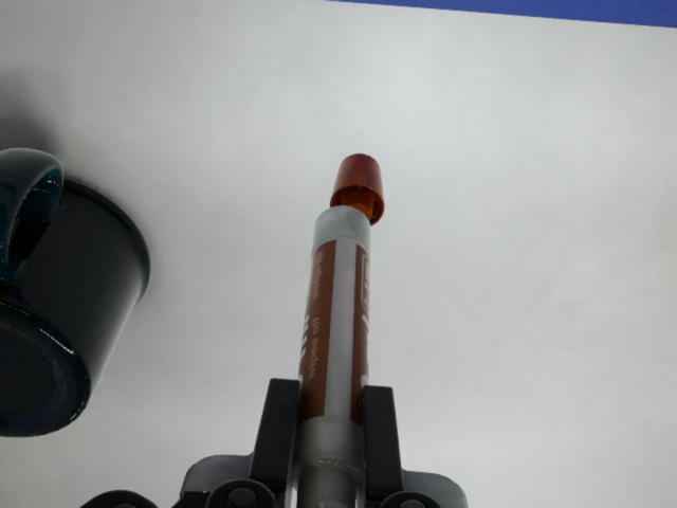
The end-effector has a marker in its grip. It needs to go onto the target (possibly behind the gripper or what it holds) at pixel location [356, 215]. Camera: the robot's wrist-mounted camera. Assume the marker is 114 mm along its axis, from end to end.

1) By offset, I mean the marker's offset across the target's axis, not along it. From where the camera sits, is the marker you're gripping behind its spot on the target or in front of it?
In front
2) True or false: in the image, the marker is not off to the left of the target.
False
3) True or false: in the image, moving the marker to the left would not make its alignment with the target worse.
False
